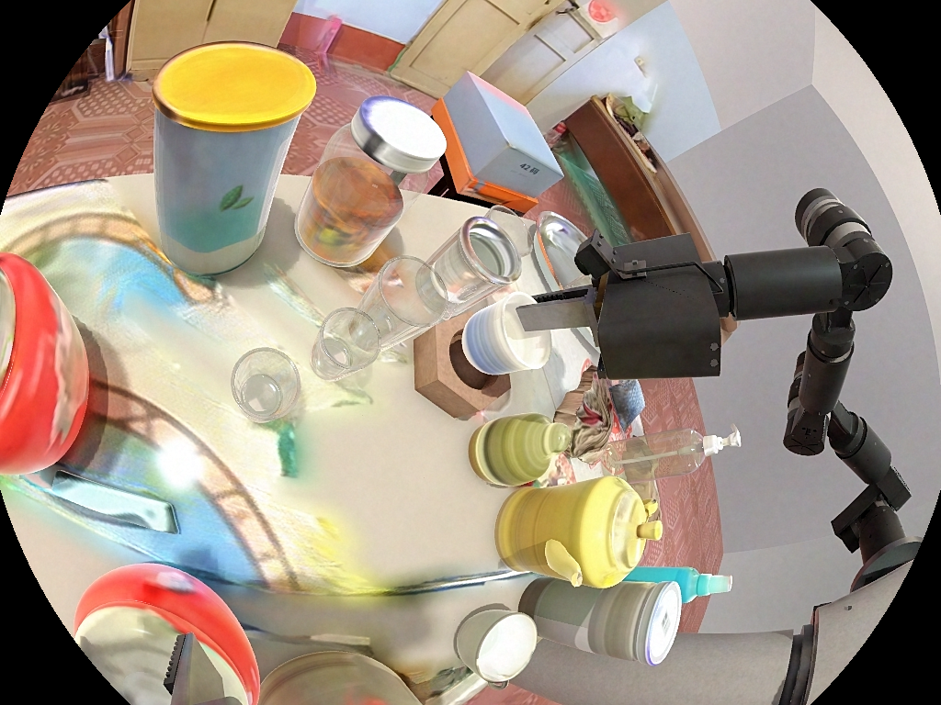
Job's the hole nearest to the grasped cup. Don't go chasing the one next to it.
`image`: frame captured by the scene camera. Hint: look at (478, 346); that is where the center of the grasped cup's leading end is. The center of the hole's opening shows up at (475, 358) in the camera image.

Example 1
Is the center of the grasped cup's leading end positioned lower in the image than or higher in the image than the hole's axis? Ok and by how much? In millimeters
8.5 mm higher
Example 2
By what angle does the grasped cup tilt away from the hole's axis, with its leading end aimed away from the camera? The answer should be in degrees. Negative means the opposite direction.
-1
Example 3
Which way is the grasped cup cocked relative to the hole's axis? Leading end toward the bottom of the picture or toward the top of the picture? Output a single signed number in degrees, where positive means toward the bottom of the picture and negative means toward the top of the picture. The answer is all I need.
-5
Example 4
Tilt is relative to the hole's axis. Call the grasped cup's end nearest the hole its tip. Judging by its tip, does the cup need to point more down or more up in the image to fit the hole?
down
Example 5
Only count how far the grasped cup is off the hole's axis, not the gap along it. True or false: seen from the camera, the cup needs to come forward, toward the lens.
False
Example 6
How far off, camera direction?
10.1 mm too close to the camera.
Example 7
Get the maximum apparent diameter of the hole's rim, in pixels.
65
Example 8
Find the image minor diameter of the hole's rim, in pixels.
47
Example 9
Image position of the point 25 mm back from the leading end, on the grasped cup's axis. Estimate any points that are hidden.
(499, 339)
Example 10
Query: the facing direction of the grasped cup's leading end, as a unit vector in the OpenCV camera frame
[-0.67, 0.23, 0.70]
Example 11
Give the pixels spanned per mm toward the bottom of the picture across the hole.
1.0
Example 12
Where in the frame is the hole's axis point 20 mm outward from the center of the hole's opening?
(489, 351)
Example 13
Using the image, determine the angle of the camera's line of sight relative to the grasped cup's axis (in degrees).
47
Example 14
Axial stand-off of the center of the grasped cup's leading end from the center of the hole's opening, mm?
19.7 mm
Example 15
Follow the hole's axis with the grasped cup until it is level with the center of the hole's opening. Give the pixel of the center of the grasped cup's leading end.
(465, 353)
